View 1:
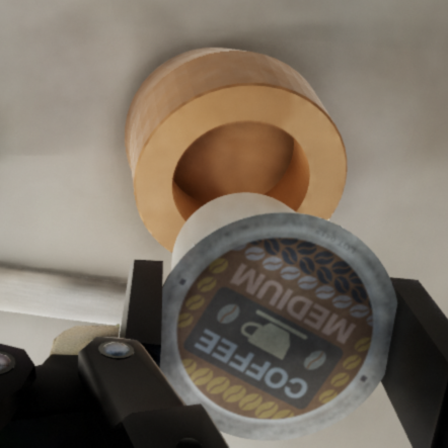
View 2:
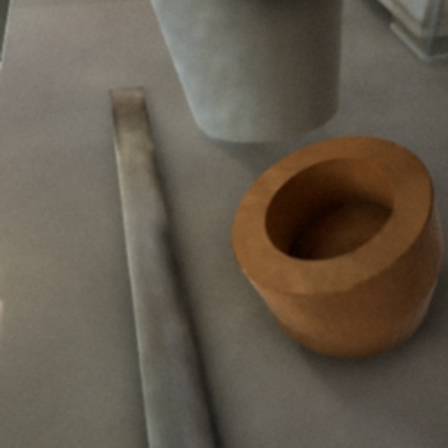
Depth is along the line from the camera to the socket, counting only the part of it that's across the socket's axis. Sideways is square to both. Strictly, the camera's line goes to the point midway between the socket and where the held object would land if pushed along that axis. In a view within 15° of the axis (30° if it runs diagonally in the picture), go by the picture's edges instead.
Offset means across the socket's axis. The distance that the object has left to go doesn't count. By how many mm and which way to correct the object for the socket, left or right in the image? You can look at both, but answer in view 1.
6.1 mm right
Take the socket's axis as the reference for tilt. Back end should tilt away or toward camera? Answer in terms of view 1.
away
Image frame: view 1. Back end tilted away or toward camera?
toward
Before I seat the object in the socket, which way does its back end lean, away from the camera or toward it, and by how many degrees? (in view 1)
Toward the camera, by 16 degrees.
